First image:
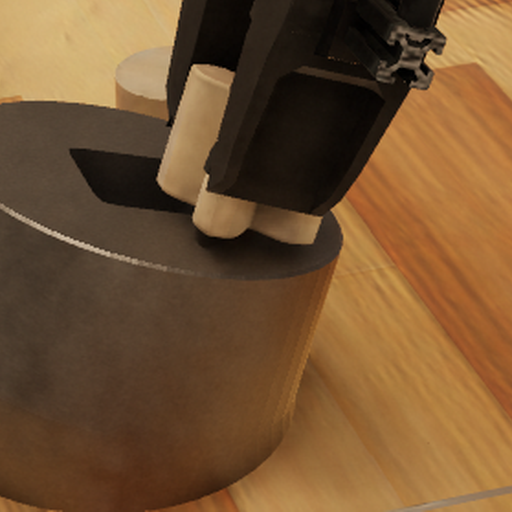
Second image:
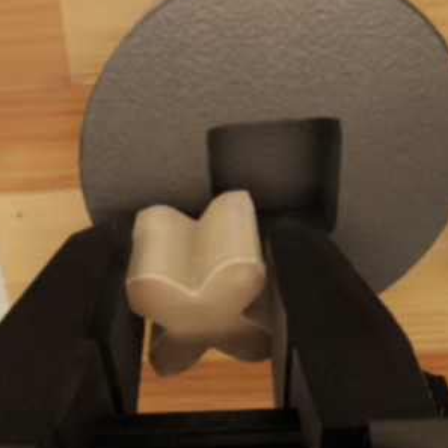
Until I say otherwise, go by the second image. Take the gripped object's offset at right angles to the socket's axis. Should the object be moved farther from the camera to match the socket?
No
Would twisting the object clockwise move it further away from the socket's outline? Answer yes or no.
No
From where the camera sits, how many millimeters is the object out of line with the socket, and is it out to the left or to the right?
17 mm, to the left
